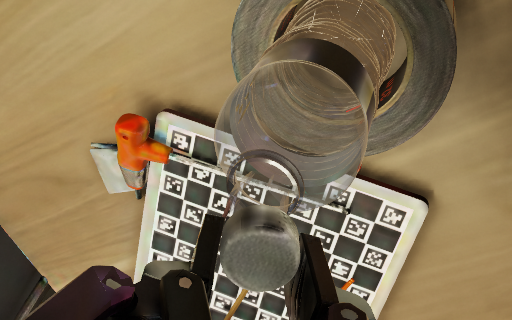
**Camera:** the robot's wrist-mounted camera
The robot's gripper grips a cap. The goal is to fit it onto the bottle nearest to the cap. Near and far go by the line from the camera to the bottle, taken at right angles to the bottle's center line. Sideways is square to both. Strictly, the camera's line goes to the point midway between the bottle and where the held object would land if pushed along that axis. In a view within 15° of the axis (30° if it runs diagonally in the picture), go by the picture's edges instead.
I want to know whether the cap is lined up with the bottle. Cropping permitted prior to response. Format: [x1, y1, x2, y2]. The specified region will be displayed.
[190, 150, 350, 310]
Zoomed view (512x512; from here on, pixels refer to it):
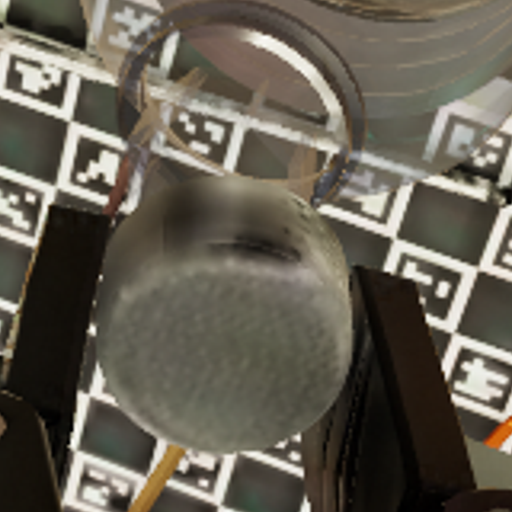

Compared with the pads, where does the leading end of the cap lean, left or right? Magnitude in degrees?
1.2° right

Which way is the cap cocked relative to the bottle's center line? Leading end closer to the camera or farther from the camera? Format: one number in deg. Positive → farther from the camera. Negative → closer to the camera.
+7.0

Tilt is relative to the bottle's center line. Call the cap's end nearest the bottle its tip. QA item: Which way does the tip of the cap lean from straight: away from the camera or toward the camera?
The tip leans 7.0° away from the camera.

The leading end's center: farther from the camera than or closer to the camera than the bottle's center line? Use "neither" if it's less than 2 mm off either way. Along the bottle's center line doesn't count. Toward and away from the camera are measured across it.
Closer

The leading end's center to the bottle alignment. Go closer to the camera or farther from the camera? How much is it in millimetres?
2 mm farther

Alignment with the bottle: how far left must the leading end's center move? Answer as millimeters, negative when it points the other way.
+6

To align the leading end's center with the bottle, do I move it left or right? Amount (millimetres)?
6 mm left

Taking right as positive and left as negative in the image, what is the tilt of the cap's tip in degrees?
-13.8°
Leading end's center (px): [224, 284]
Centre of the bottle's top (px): [213, 184]
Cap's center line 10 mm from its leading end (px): [224, 343]
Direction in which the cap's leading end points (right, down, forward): [0.01, -0.47, 0.88]
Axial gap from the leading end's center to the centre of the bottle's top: 18 mm
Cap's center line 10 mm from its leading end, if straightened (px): [197, 343]
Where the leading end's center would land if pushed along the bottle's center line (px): [267, 190]
